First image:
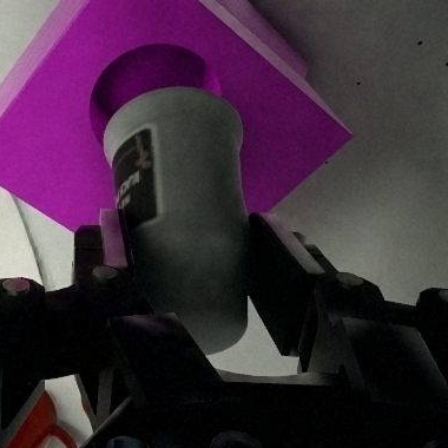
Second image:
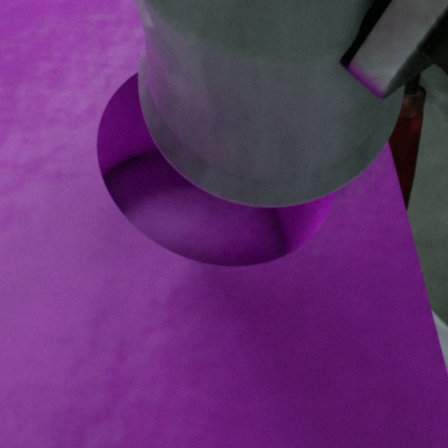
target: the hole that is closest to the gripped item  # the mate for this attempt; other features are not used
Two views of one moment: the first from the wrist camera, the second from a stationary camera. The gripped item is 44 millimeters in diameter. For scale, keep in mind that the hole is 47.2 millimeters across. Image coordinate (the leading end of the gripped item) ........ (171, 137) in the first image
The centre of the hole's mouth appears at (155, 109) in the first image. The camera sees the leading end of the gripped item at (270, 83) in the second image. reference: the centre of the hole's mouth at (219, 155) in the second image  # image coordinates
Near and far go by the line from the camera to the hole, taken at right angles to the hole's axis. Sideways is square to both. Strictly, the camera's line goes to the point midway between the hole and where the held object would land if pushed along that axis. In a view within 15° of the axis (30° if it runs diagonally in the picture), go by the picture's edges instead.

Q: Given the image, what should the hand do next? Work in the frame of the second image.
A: Swing the gripped item's back end 8.8° right and 19.0° farther from the camera, pivoting on its leading end. Shift the gripped item 3.0 mm left. Then slide it straight in.
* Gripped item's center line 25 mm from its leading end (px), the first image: (177, 198)
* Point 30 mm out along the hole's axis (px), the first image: (164, 147)
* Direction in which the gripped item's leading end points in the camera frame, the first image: [0.02, -0.83, 0.56]
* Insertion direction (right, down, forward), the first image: [0.02, -0.57, 0.82]
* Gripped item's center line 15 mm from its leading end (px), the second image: (272, 43)
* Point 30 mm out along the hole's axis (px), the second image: (262, 56)
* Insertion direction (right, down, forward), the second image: [-0.22, 0.41, 0.89]
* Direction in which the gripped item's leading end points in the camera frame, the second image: [0.05, 0.18, 0.98]
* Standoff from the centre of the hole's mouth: 24.9 mm
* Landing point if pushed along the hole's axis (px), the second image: (233, 162)
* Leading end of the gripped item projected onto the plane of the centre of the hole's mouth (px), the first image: (163, 106)
